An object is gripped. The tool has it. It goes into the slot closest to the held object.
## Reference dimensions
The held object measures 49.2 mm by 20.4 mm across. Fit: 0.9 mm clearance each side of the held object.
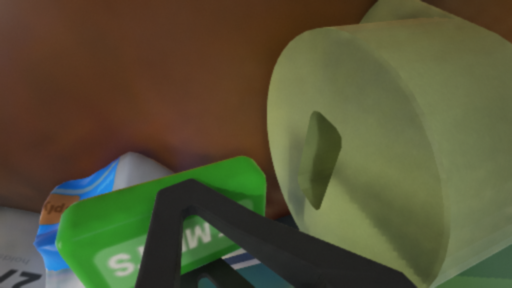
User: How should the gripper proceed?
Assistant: Tilt the object's tail end 2.1 deg up in the image and 4.9 deg away from the camera, pivoting on its leading end. Turn it 7.3 deg clockwise, as seen from its tail end. Move the object 7.2 mm up in the image and 23.0 mm toward the camera. Then guide it straight in.
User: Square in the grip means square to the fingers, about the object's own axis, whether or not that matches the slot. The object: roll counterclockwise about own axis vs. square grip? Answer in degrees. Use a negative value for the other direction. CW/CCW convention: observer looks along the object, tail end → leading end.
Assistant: 6.6
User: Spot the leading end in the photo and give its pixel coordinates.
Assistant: [259, 197]
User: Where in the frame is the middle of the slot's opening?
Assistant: [315, 164]
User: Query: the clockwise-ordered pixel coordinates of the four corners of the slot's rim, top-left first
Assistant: [312, 105], [345, 136], [317, 214], [296, 182]
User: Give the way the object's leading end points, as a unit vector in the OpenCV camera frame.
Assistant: [0.90, -0.24, 0.38]
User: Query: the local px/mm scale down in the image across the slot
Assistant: 2.2
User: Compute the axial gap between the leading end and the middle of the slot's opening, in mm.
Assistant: 24.0 mm
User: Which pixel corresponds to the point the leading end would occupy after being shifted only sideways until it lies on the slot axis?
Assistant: [268, 178]
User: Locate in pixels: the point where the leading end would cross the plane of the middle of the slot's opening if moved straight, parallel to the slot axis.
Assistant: [300, 184]
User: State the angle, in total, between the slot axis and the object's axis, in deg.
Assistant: 5.3 deg
